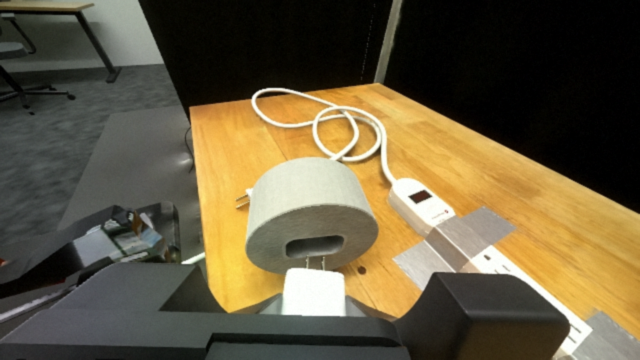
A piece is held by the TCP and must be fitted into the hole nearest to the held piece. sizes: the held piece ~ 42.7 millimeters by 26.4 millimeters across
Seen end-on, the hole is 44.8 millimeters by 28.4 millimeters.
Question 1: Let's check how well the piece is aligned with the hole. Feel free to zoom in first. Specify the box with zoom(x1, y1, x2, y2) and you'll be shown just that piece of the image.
zoom(260, 220, 380, 340)
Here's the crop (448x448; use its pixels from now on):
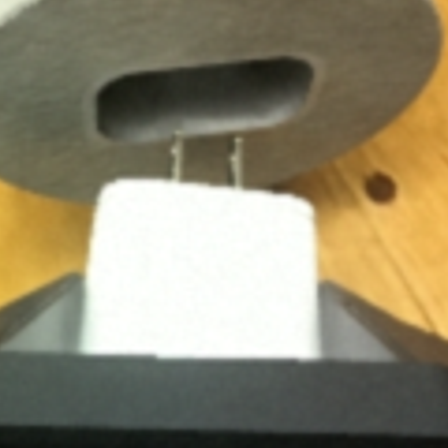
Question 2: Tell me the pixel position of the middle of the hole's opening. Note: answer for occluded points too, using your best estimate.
[205, 101]
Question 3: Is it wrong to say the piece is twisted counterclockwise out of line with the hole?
Yes
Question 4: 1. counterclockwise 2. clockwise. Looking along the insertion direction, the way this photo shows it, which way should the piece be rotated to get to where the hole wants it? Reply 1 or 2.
1
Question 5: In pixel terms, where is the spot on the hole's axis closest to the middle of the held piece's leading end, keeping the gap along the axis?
[206, 107]
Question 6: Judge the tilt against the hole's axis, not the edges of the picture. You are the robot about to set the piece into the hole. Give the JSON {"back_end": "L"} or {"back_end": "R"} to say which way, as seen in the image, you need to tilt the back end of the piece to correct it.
{"back_end": "R"}
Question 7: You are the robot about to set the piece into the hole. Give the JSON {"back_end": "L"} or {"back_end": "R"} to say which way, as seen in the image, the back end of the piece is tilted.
{"back_end": "L"}
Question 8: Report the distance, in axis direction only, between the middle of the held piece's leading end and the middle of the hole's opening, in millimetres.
1.3
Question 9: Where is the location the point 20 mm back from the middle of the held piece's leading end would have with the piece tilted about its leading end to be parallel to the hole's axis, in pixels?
[221, 230]
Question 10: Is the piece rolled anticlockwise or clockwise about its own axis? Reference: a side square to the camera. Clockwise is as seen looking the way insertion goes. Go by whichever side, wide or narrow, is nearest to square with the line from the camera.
Clockwise
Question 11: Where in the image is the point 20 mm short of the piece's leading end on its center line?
[202, 232]
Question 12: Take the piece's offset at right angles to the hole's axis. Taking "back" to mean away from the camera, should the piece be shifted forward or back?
forward
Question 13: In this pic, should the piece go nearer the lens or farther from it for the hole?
Nearer
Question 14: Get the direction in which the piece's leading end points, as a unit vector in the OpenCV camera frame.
[0.02, -0.70, 0.72]
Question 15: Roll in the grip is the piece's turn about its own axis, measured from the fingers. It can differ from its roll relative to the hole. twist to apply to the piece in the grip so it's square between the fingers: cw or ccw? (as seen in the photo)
ccw
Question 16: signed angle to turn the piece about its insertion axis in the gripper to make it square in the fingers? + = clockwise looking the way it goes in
-11°
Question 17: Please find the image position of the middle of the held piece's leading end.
[206, 135]
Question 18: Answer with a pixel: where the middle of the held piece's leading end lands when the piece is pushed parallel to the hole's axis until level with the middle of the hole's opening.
[205, 129]
